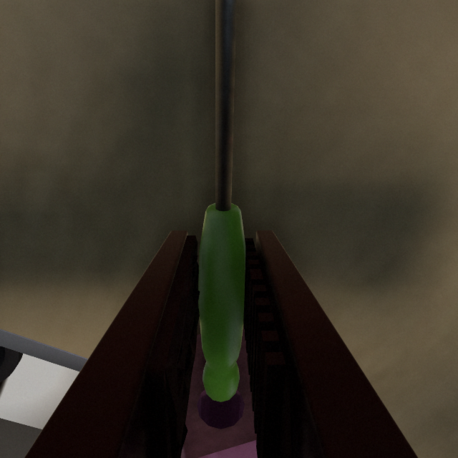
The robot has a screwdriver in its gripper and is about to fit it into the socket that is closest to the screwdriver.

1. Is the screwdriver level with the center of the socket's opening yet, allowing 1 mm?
yes
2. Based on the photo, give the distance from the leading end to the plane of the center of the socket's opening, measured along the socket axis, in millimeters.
0.3 mm
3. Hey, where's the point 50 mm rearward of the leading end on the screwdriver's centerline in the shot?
[223, 234]
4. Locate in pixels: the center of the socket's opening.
[220, 404]
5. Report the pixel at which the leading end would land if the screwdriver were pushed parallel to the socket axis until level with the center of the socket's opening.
[220, 388]
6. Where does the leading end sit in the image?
[220, 388]
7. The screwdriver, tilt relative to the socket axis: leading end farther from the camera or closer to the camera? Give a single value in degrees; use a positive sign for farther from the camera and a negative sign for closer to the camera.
-0.4
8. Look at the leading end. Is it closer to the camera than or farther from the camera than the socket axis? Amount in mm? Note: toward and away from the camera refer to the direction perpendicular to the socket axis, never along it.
farther, 4.6 mm
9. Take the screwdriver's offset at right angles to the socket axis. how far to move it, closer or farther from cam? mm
closer, 4.6 mm
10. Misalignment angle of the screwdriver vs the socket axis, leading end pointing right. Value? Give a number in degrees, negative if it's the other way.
0.8
